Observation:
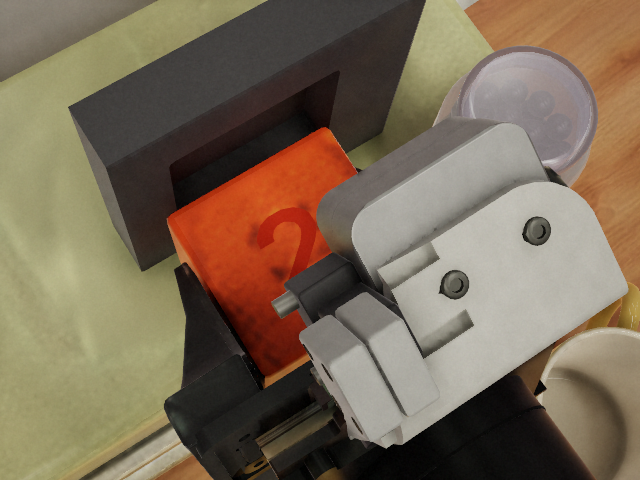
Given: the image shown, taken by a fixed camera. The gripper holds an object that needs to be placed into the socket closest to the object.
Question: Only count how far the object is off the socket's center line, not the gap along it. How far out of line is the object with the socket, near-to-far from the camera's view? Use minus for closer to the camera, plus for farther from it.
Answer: +9.1 mm
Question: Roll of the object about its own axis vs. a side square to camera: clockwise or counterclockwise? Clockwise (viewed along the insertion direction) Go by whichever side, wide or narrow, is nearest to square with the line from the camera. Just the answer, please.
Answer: clockwise
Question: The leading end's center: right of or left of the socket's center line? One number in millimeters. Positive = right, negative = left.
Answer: -10.3
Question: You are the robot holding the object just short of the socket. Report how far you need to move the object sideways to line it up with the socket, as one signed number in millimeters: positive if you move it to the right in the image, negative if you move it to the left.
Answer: +10.3 mm
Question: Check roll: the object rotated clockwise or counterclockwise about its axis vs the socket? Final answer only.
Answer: counterclockwise
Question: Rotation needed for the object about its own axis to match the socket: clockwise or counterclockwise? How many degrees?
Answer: 2° clockwise
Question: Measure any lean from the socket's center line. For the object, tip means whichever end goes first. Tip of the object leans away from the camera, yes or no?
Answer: No
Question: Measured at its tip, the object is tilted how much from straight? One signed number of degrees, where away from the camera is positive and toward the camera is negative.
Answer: -2°
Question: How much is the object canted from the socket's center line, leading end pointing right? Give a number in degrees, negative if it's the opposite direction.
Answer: 1
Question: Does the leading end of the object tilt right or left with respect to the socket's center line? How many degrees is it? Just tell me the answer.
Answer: 1° right
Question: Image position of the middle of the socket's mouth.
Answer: [255, 153]
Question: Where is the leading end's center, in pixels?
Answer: [246, 194]
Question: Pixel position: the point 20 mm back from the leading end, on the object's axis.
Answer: [276, 241]
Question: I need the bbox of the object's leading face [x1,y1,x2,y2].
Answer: [164, 122, 325, 257]
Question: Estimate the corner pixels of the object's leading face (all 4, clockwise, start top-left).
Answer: [164, 215], [325, 122], [315, 176], [178, 257]
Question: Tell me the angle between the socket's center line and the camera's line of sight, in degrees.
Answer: 72
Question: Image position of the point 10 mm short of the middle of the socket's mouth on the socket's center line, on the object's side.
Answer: [270, 176]
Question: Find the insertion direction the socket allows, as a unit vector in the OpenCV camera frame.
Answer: [-0.54, -0.81, 0.21]
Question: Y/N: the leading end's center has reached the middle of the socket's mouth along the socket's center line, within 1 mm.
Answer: no
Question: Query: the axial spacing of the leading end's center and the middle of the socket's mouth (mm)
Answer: 8.0
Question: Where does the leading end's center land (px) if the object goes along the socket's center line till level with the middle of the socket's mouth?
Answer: [235, 175]
